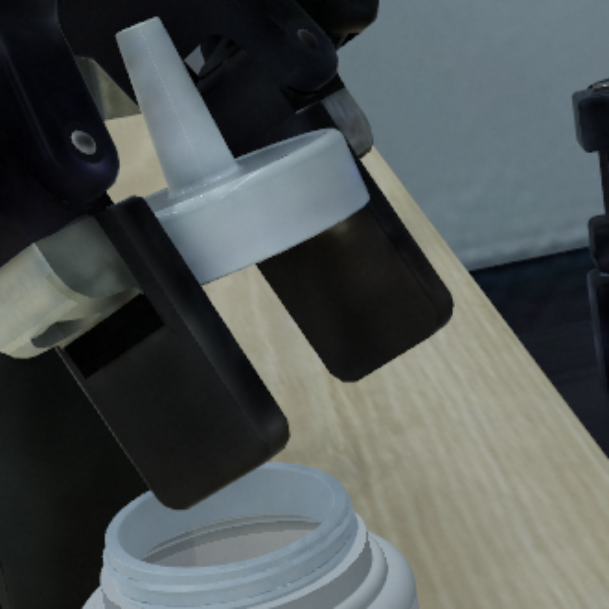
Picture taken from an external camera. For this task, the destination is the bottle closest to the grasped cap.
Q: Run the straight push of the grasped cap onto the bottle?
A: Not yet. Tilt the grasped cap's top 13° right and 12° toward the camera, pivoting on its leading end. Move the grasped cap 8 mm left and 10 mm toward the camera. Then slide it straight on.

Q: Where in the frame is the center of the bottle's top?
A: x=226, y=514

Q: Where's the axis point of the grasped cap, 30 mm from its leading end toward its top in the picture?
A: x=147, y=48

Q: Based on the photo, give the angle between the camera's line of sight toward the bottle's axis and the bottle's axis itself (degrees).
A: 65°

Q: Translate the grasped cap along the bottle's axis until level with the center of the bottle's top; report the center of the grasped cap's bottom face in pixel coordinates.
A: x=276, y=474

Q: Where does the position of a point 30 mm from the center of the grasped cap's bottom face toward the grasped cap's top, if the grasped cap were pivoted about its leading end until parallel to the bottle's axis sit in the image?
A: x=196, y=39
